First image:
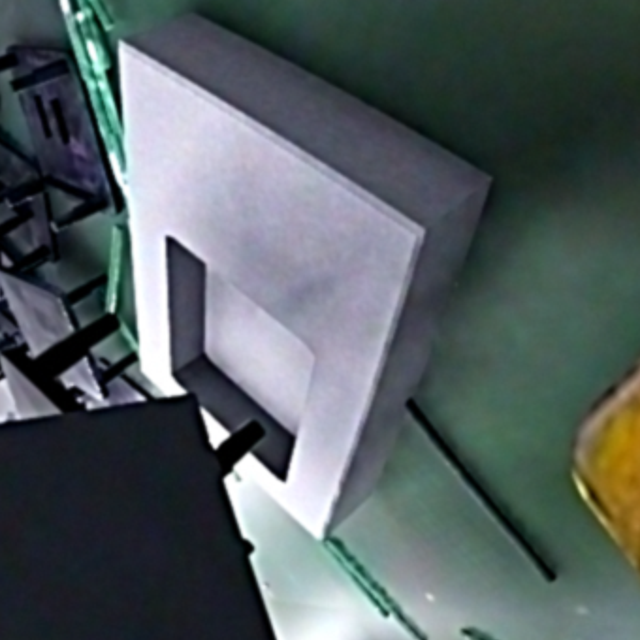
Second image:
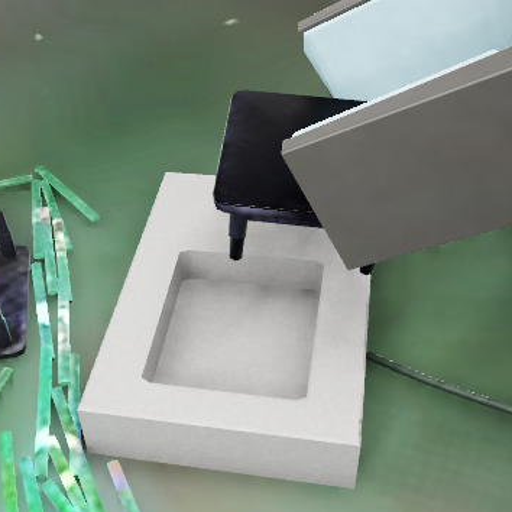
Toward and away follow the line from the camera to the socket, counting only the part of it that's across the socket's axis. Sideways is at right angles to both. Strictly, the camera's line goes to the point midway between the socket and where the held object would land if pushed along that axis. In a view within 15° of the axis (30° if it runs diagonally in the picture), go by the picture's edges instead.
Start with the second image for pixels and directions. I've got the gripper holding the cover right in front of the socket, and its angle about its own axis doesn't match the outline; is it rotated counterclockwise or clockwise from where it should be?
It's rotated 3° counterclockwise from where it should be.
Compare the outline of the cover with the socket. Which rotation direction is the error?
Counterclockwise
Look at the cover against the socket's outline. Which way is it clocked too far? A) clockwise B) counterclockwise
B
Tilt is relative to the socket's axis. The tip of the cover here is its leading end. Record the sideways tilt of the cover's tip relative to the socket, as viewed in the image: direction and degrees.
Left, 4°
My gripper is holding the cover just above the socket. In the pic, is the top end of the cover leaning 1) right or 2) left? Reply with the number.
1
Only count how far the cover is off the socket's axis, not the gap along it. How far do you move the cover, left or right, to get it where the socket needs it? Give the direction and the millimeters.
16 mm left
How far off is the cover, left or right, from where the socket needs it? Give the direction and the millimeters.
16 mm right
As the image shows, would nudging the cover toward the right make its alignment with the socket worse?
Yes
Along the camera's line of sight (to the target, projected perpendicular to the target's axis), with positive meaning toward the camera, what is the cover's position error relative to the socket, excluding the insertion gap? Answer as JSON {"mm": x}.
{"mm": -13}
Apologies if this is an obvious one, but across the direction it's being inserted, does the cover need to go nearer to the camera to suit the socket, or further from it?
nearer
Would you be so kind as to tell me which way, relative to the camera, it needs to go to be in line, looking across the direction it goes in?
Toward the camera
